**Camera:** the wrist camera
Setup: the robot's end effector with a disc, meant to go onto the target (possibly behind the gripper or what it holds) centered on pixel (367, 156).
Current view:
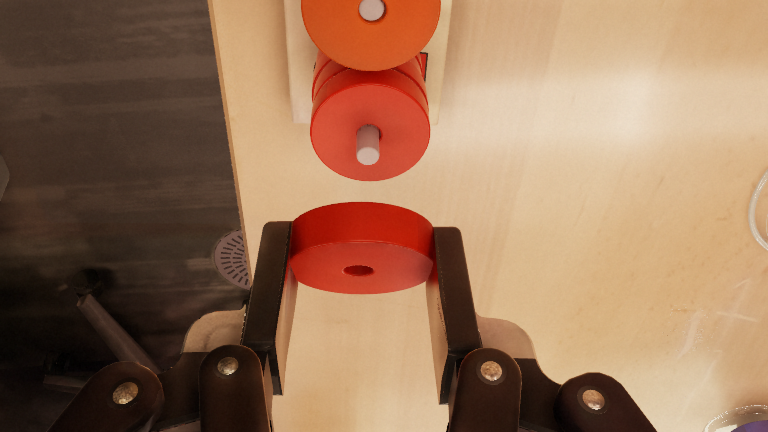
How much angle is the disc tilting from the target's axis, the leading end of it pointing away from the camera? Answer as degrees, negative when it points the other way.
-22

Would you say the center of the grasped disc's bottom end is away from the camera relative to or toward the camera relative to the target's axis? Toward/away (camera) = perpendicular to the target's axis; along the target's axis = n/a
Toward

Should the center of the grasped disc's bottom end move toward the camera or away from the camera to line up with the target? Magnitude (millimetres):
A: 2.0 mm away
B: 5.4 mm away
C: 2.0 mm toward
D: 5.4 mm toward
A

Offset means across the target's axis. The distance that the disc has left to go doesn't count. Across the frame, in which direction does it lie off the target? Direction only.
left
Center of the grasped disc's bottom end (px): (361, 233)
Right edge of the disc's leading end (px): (434, 233)
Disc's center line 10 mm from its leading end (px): (361, 270)
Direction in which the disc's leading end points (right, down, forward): [-0.01, -0.90, 0.43]
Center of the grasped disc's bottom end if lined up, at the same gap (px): (368, 238)
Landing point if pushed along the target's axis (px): (361, 151)
